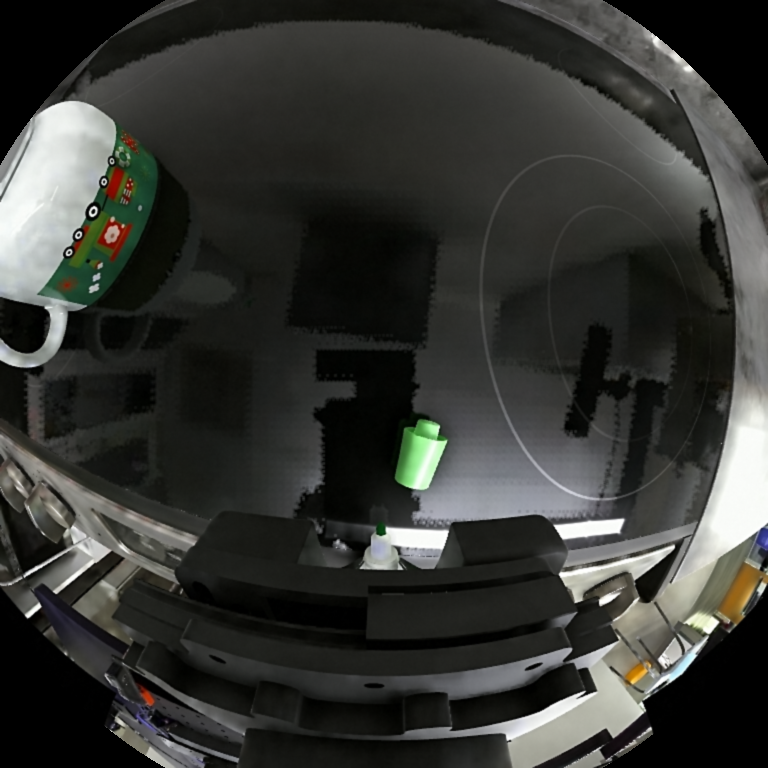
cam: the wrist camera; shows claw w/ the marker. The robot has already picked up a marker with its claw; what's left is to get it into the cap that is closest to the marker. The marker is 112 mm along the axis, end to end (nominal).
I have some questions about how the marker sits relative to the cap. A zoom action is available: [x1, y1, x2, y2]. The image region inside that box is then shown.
[330, 470, 460, 600]
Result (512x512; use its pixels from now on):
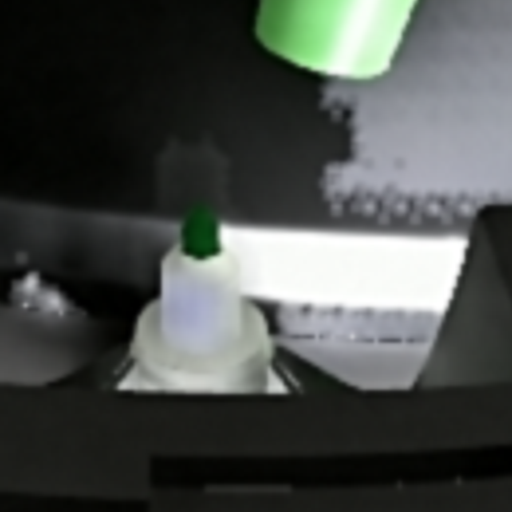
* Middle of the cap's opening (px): x=321, y=46
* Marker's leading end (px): x=200, y=208
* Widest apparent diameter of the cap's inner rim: 125 px
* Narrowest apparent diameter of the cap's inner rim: 42 px
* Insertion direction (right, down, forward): [0.25, -0.97, -0.06]
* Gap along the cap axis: 0.0204 m
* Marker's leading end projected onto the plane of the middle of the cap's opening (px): x=247, y=49
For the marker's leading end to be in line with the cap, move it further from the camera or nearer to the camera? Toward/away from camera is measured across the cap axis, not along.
Further
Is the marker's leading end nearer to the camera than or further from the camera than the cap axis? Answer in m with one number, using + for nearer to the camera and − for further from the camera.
0.0075
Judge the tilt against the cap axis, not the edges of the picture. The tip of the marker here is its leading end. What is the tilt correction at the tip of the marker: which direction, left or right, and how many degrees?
Right, 13.0°
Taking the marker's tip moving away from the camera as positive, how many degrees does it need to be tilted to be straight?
10.2°
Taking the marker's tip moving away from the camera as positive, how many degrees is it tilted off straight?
-10.2°
